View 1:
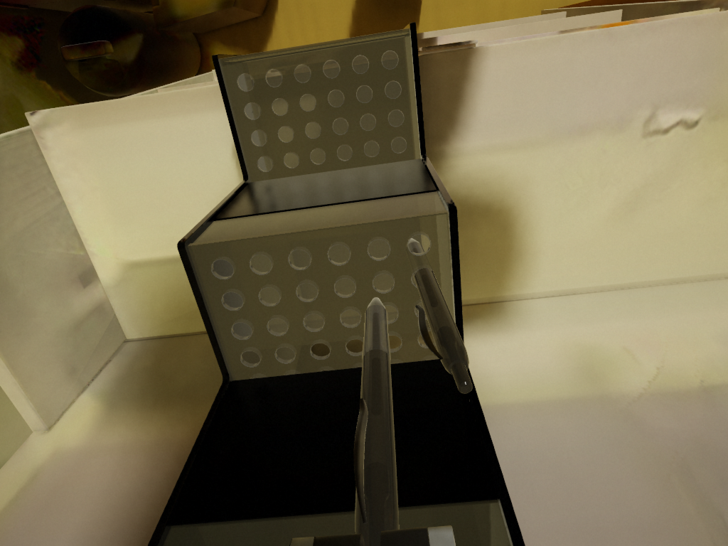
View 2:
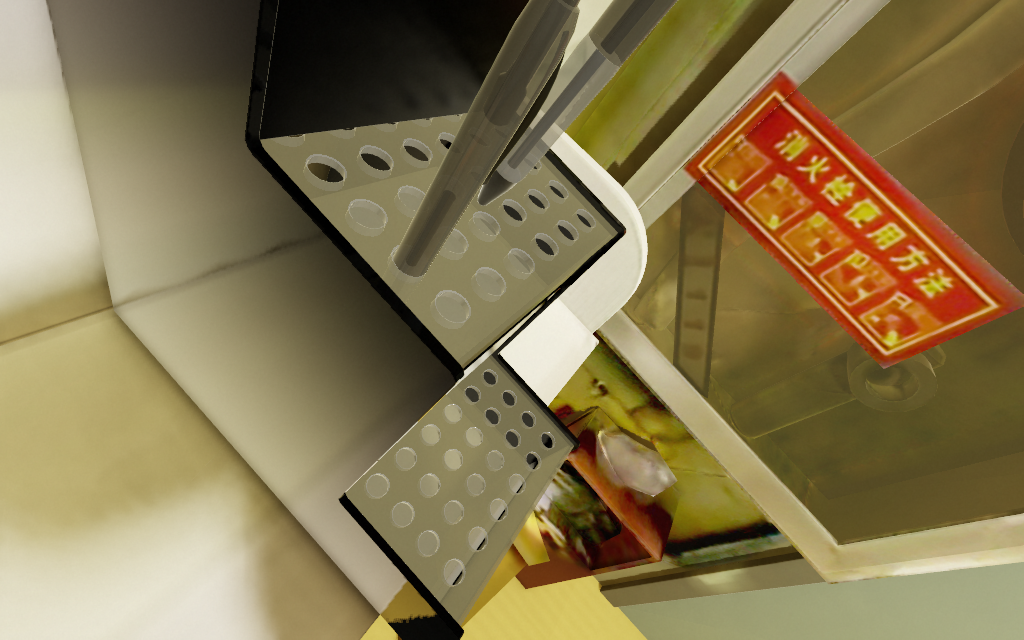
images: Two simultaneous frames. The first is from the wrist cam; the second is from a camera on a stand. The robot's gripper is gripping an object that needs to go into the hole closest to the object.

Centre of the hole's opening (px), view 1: (383, 283)
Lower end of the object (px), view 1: (376, 299)
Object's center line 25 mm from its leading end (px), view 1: (376, 323)
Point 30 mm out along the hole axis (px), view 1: (385, 314)
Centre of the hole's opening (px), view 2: (452, 239)
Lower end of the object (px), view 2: (480, 202)
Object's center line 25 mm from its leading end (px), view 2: (527, 144)
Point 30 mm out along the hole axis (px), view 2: (495, 171)
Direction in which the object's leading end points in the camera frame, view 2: [-0.57, 0.46, 0.68]
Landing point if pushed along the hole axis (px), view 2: (459, 236)
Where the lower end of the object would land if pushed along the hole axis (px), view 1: (375, 284)
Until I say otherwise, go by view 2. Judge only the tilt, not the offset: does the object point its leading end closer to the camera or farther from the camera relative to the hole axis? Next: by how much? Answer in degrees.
2 deg farther
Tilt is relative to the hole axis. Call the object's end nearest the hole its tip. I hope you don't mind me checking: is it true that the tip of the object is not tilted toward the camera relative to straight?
Yes
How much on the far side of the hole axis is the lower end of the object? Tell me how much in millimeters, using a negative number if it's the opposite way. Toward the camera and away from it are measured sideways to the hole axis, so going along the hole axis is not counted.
+3.8
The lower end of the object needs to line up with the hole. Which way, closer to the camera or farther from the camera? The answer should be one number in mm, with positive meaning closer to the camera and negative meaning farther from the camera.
+3.8
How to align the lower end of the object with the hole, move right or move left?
Left
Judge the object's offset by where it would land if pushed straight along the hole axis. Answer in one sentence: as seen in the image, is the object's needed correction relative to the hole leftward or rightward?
Its needed correction is leftward.
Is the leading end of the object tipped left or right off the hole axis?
Left
